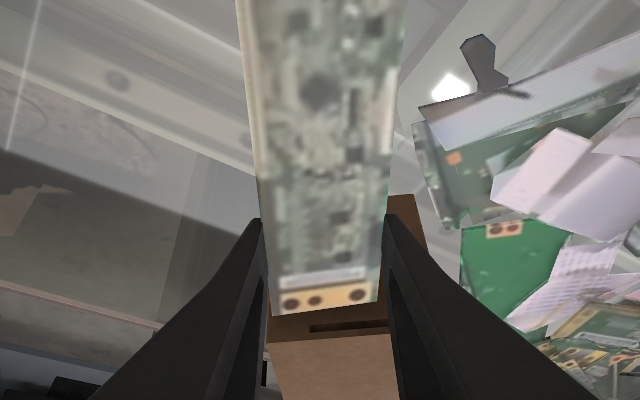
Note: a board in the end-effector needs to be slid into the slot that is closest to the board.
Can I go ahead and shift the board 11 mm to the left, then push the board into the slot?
No. That move goes the wrong way. Tilt the board's back end 5 degrees to the left and 4 degrees toward the viewer, pivoting on its leading end. Roll it 8 degrees clockwise, as seen from its back end. Shift the board 11 mm to the right. Then slide it straight in.

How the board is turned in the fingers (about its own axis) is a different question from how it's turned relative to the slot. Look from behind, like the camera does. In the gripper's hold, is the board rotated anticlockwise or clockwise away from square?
It's rotated anticlockwise by 8 degrees.

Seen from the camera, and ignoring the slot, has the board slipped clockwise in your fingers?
No
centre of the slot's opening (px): (360, 324)
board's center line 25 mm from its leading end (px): (324, 251)
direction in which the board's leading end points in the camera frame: [0.01, 0.77, 0.64]

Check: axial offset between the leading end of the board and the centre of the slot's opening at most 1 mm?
no
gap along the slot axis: 12 mm
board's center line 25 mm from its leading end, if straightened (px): (317, 256)
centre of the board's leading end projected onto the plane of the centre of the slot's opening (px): (327, 327)
